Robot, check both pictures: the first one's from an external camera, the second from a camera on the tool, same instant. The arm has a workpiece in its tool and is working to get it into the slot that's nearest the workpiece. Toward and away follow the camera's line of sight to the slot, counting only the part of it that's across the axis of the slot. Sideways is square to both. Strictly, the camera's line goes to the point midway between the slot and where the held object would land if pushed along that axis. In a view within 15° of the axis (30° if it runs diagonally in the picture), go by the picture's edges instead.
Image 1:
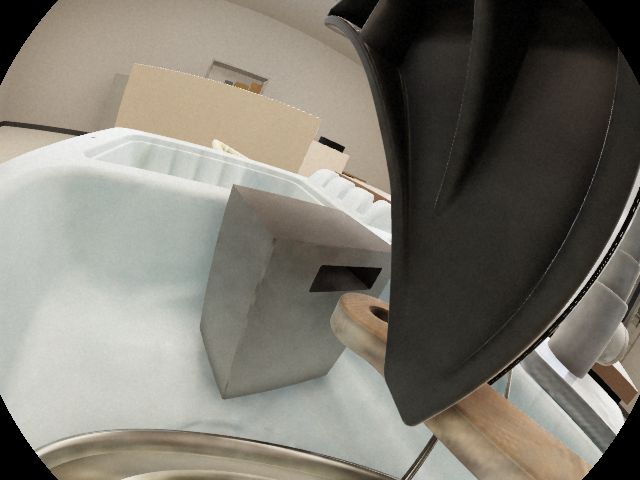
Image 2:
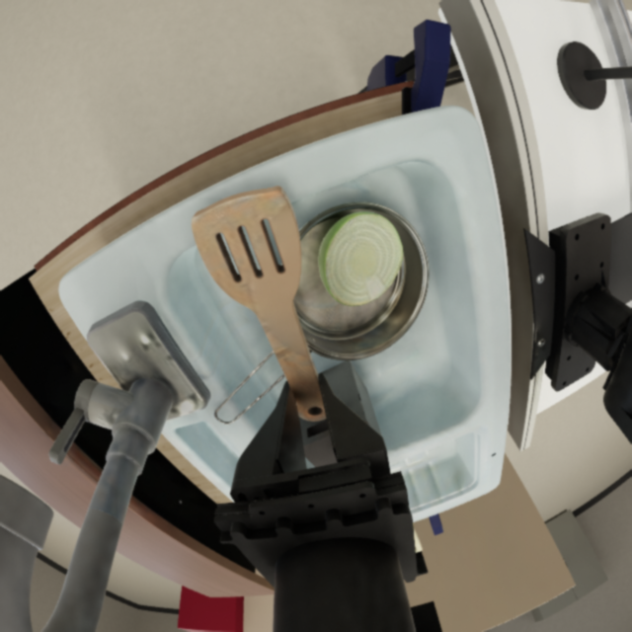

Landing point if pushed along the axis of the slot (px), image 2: [323, 421]
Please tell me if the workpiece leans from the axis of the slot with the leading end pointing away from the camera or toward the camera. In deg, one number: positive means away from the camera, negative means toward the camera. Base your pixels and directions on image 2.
15
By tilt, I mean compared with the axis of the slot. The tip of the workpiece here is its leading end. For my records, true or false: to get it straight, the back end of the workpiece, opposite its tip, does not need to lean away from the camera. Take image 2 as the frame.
False
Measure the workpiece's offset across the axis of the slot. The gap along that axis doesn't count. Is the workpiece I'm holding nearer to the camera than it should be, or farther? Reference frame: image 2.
It's farther than it should be.
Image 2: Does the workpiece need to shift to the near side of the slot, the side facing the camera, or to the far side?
near
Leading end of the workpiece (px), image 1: [355, 303]
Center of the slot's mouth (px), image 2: [324, 426]
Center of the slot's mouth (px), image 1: [349, 279]
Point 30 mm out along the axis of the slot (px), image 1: [419, 347]
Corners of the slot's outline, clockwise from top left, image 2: [306, 428], [341, 413], [343, 423], [307, 438]
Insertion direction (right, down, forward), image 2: [0.47, 0.76, 0.45]
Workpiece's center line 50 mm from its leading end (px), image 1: [484, 425]
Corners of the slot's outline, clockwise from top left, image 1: [321, 264], [382, 267], [370, 289], [308, 292]
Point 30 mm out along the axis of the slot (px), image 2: [303, 400]
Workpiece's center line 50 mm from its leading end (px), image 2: [301, 372]
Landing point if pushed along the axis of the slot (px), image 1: [344, 291]
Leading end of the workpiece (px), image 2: [319, 416]
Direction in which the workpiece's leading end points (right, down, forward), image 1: [-0.38, -0.29, 0.88]
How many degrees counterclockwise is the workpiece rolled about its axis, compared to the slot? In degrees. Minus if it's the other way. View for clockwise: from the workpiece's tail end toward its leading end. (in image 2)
-4
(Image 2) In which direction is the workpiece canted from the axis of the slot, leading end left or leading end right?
Left
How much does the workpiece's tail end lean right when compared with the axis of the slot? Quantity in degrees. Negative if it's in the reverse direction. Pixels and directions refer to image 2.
9
